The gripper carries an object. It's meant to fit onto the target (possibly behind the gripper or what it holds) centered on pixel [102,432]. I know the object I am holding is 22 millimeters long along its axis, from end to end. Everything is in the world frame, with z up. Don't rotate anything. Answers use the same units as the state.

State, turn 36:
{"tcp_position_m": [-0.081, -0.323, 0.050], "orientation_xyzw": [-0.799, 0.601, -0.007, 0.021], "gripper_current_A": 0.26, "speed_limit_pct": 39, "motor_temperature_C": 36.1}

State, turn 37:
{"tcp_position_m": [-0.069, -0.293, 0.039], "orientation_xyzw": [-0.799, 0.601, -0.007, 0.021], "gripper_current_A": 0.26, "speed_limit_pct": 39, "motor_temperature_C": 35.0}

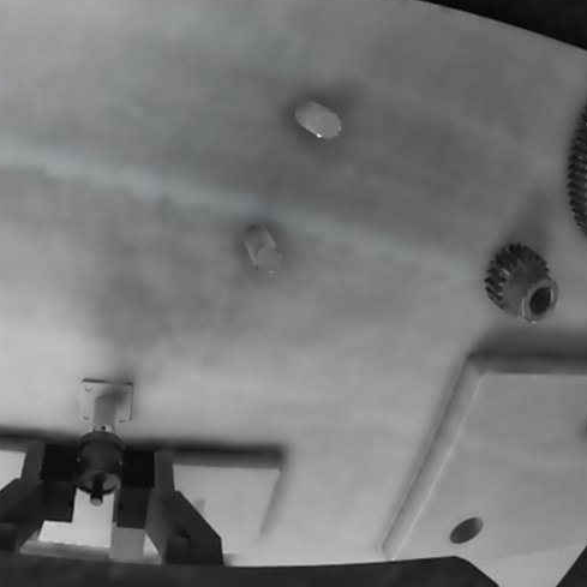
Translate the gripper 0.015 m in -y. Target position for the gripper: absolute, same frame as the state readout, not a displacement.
[-0.069, -0.308, 0.039]
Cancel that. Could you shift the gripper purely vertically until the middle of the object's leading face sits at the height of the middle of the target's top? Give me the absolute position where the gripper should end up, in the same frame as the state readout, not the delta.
[-0.069, -0.293, 0.029]
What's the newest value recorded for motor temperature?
35.0 C
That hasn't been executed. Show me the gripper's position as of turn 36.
[-0.081, -0.323, 0.050]
